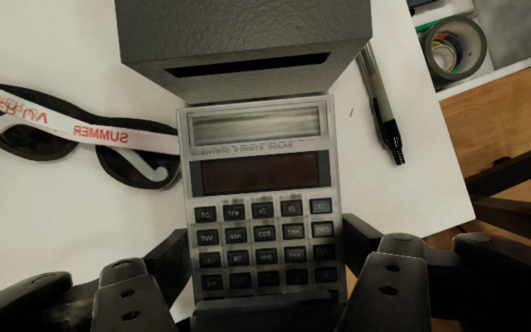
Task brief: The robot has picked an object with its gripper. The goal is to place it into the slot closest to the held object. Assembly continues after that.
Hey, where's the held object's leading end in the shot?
(254, 103)

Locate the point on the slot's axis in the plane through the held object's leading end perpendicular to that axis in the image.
(251, 103)

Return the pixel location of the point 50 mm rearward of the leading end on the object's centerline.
(263, 211)

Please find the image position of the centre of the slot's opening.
(248, 66)

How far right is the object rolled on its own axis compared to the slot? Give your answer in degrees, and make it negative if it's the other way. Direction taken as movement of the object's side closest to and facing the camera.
0

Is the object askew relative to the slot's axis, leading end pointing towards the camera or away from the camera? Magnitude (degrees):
0°

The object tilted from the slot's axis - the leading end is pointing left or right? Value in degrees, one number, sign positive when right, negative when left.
0

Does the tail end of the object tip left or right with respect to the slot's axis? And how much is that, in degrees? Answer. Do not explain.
0°

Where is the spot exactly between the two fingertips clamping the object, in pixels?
(265, 237)

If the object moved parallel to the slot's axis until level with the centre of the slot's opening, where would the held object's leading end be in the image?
(250, 65)

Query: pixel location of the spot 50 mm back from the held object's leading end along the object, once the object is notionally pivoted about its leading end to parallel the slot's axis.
(263, 211)
